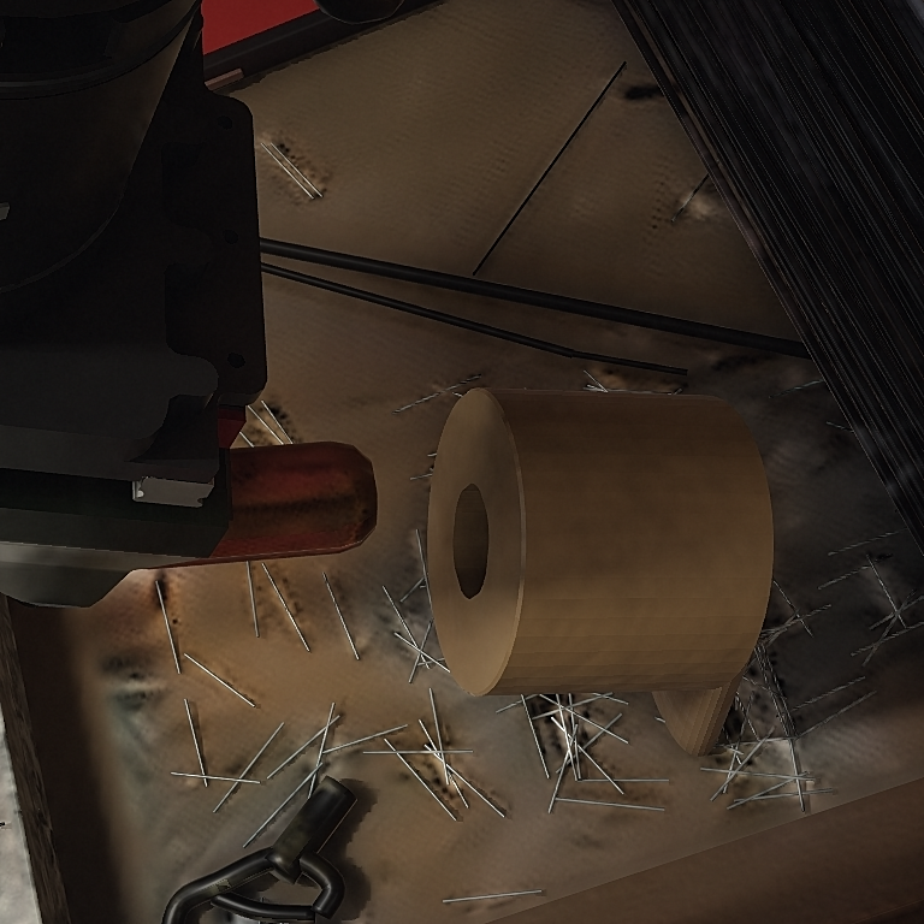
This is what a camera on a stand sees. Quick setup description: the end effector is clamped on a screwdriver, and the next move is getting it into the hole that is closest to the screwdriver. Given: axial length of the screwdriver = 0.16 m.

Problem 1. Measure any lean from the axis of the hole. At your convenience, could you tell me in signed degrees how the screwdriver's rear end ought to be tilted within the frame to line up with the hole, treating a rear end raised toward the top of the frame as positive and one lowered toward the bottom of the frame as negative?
+5.1°
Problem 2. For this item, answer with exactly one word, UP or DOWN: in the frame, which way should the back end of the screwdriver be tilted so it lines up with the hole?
UP
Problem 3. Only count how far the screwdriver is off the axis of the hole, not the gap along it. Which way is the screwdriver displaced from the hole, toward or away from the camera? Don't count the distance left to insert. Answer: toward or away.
away
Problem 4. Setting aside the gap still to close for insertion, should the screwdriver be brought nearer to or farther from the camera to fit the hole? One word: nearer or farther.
nearer
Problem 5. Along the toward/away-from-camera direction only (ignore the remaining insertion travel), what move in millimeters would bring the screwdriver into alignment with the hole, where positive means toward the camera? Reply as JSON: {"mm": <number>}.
{"mm": 1.7}
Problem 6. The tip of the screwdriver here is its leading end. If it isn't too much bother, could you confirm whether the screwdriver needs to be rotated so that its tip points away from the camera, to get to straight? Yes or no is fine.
Yes
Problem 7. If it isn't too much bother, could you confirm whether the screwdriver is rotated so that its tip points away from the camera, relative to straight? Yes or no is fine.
No
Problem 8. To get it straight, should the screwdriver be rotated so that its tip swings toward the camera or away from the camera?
Away from the camera
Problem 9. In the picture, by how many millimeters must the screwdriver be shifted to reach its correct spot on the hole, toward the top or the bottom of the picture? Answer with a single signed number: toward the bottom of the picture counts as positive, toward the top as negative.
+8.7 mm
